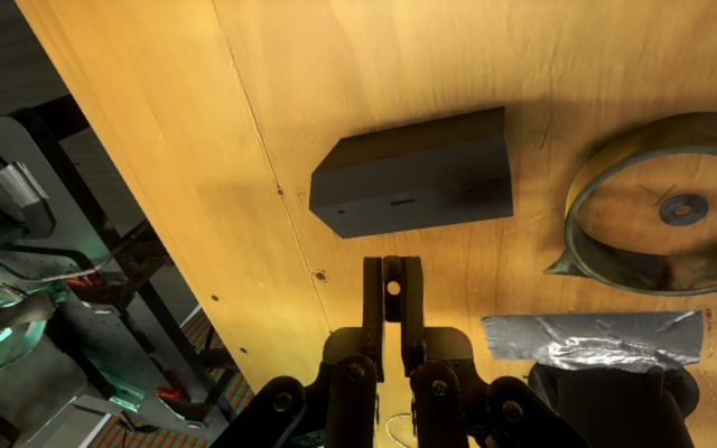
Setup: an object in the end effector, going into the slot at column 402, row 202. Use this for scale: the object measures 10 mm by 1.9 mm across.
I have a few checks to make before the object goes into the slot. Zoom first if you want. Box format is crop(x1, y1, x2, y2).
crop(260, 100, 490, 330)
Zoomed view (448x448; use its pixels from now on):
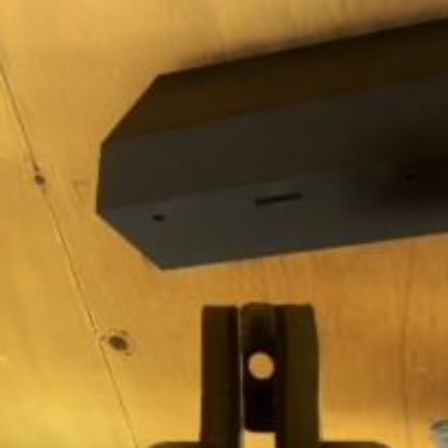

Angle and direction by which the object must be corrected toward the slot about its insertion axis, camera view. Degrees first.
27° counterclockwise

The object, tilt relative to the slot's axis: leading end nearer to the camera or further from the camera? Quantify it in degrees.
0°

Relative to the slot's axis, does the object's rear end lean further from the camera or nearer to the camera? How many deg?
0°

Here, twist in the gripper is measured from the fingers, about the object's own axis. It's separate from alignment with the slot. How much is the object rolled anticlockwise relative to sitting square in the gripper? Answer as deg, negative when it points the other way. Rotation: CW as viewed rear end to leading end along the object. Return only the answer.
-10

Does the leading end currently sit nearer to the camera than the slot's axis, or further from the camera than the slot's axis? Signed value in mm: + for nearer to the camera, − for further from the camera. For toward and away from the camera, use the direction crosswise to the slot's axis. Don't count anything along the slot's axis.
12.9

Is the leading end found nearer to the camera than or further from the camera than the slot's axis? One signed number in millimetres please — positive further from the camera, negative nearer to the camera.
-12.9

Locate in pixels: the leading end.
[260, 303]

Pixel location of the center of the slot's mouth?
[277, 199]

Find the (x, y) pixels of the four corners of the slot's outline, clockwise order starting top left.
[251, 199], [300, 191], [303, 198], [256, 206]

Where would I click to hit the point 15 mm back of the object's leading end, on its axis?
[261, 376]

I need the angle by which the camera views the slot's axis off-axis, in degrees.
62

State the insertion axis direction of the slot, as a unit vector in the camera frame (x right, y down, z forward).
[0.02, -0.91, 0.41]

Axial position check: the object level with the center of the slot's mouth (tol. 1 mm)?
No

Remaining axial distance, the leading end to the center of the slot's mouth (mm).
30.5 mm

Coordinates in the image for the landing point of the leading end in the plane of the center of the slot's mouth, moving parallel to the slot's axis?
[257, 172]

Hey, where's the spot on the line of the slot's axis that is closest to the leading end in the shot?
[281, 323]

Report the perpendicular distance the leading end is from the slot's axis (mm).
13.6
